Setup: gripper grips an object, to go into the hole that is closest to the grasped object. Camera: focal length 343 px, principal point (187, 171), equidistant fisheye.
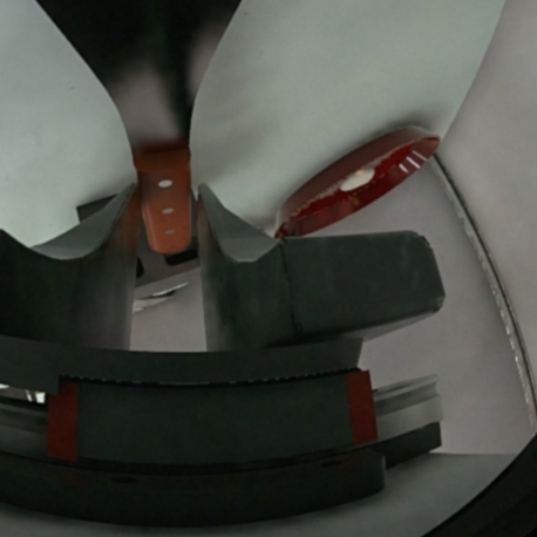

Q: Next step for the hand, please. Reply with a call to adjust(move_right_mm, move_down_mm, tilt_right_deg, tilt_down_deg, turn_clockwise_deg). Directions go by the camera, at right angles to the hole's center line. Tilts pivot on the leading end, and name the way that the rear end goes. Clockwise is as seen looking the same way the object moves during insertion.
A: adjust(8.8, 0.3, 0, 1, -9)
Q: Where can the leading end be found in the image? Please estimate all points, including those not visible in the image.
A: (169, 241)
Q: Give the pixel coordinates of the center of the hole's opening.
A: (182, 250)
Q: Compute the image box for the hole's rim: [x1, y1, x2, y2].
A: [162, 235, 203, 265]
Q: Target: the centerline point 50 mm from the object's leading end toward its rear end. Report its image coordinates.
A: (167, 214)
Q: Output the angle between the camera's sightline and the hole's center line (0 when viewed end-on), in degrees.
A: 15°
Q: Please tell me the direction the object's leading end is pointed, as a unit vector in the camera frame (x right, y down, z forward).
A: [-0.02, 0.48, 0.88]
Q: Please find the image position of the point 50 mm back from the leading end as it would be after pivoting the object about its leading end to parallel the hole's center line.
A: (167, 215)
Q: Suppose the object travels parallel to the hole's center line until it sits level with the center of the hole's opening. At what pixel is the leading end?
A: (170, 250)
